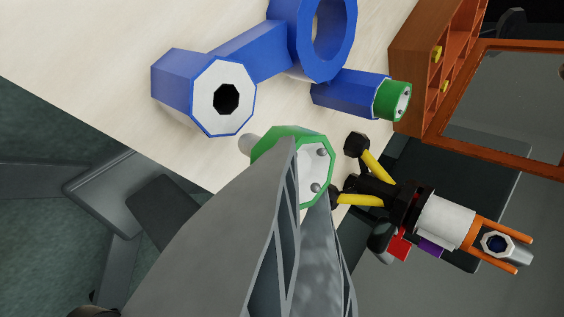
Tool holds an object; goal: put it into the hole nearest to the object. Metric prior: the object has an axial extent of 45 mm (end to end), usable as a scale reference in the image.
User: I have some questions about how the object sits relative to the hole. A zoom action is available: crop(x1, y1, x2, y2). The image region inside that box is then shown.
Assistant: crop(140, 60, 310, 230)
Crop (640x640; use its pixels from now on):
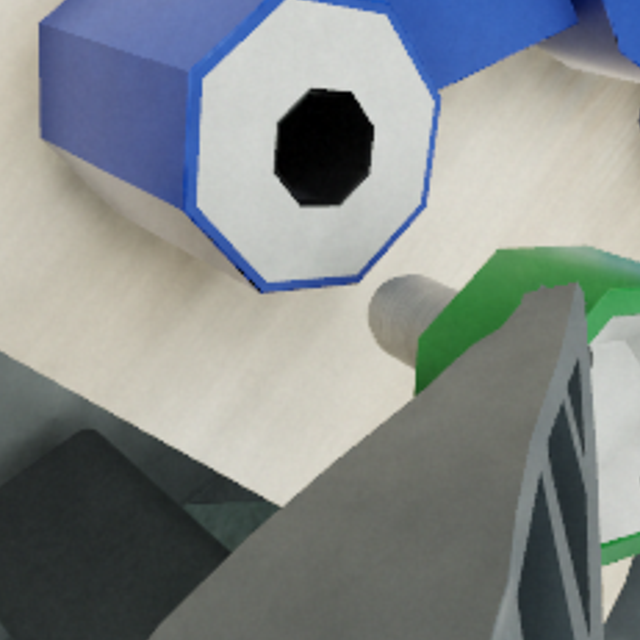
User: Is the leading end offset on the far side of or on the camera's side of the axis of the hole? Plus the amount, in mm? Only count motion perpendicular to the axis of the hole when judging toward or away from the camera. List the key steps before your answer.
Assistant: Leading end at (398, 310), hole at (325, 149)
Gap along the axis ≈ 5.8 mm
Pushed straight in, it lands at (371, 297)
Its miss has a component of 99.1 px away from the camera
Scale that way ≈ 6.08 px/mm
Offset = 99.1 / 6.08 = 16.3 mm
Final answer: Far side, 16.3 mm
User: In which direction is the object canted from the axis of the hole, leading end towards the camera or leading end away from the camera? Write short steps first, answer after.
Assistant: If it were straight, the object would be seen about 45° from end-on
It's seen about 35° from end-on
Its back end leans 45 - 35 = 10° towards the camera, so its leading end points away from the camera
Final answer: Away
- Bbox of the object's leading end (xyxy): [363, 272, 431, 347]
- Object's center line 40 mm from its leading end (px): (598, 415)
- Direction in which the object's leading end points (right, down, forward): [-0.62, -0.32, 0.71]
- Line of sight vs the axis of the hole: 37 degrees
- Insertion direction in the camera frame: [-0.73, -0.36, 0.59]
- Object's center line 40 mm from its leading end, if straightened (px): (632, 428)
